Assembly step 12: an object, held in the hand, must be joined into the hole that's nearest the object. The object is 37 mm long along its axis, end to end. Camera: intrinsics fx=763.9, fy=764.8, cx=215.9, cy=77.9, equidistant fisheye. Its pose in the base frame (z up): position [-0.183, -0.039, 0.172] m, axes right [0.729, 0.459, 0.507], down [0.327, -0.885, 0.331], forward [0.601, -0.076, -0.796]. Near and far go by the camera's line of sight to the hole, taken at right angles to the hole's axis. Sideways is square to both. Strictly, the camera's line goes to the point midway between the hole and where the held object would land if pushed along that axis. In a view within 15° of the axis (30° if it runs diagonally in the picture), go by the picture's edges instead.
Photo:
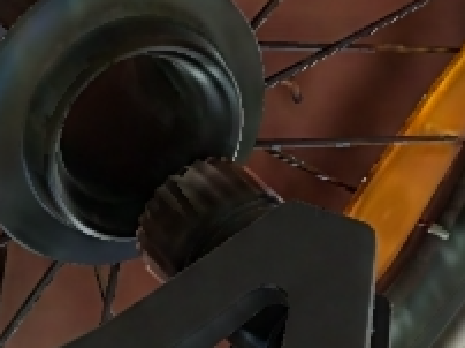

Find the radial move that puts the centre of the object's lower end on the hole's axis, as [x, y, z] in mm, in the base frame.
[-7.5, 6.5, 0.0]
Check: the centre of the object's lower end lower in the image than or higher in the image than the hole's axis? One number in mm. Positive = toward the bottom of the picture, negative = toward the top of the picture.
+3.5
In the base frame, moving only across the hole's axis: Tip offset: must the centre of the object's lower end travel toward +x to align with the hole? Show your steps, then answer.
Move toward the bottom of the picture ≈ -3.5 mm, along [-0.35, -0.94, 0.00]
Move further from the camera ≈ -9.3 mm, along [0.94, -0.35, 0.00]
x: -3.5 × -0.35 + -9.3 × 0.94 = -7.5 mm
So: No
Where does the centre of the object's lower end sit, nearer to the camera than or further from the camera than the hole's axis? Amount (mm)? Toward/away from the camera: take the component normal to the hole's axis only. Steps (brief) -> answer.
Leading end at (188, 210), hole at (150, 145)
Gap along the axis ≈ 8.1 mm
Pushed straight in, it lands at (167, 189)
Its miss has a component of 41.9 px further from the camera
Scale that way ≈ 4.51 px/mm
Offset = 41.9 / 4.51 = 9.3 mm
So: 9.3 mm further
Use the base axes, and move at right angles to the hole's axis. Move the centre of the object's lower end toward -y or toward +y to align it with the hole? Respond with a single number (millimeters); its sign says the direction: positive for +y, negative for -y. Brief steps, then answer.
Move toward the bottom of the picture ≈ -3.5 mm, along [-0.35, -0.94, 0.00]
Move further from the camera ≈ -9.3 mm, along [0.94, -0.35, 0.00]
y: -3.5 × -0.94 + -9.3 × -0.35 = 6.5 mm
So: +6.5
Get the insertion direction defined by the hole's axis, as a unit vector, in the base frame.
[0.00, 0.00, -1.00]
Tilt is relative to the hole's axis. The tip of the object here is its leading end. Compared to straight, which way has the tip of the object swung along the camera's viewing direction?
Toward the camera
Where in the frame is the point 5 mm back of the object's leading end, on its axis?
(206, 227)
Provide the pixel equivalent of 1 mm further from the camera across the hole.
4.7
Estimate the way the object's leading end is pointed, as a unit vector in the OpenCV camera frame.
[-0.60, -0.45, 0.66]
